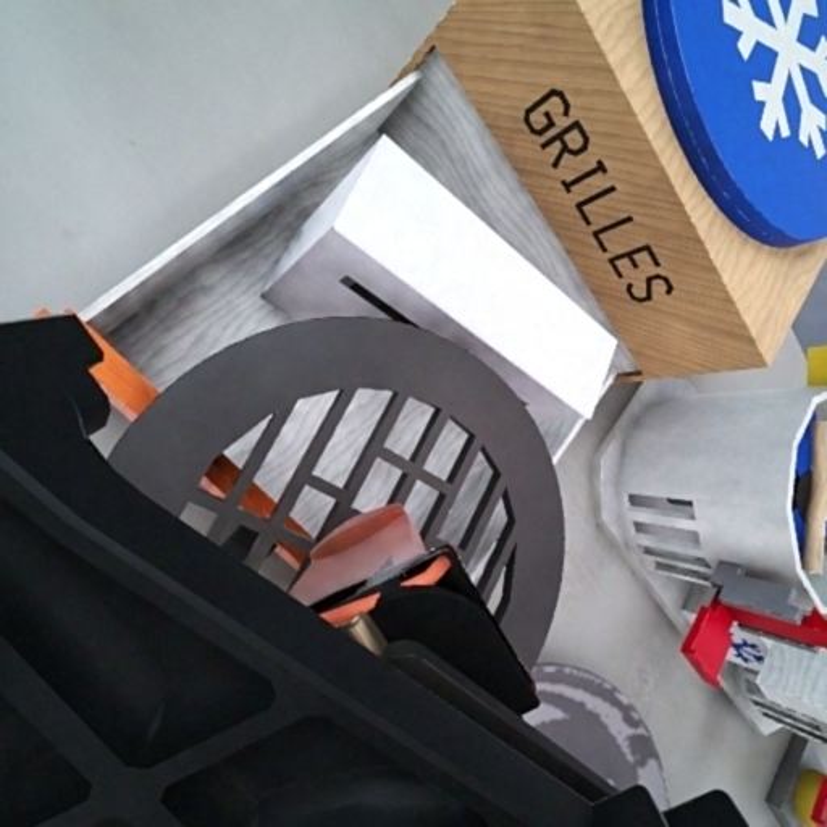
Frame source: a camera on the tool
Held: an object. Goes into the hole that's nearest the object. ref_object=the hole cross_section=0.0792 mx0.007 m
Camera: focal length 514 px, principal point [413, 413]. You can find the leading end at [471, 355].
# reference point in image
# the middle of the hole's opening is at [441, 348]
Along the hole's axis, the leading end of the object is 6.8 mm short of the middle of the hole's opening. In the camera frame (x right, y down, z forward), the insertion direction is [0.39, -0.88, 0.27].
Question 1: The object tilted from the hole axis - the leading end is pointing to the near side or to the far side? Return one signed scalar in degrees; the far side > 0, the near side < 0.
-6
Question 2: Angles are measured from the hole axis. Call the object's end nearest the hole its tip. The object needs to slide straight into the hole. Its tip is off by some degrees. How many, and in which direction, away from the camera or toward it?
6 degrees, toward the camera.
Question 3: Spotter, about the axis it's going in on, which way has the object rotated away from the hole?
Counterclockwise
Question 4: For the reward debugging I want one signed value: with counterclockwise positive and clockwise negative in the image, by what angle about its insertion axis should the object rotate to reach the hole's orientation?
-3°
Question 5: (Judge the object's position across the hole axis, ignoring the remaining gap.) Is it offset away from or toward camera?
Toward
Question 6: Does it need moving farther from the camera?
Yes.
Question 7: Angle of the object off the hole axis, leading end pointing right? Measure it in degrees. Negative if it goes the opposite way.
4
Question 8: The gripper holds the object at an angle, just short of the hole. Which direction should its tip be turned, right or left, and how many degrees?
Left, 4 degrees
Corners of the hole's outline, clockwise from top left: [347, 287], [356, 282], [522, 400], [510, 401]
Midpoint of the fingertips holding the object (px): [401, 572]
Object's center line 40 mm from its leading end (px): [414, 466]
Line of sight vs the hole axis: 67°
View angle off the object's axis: 72°
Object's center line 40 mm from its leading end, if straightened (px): [422, 468]
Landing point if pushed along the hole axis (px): [478, 338]
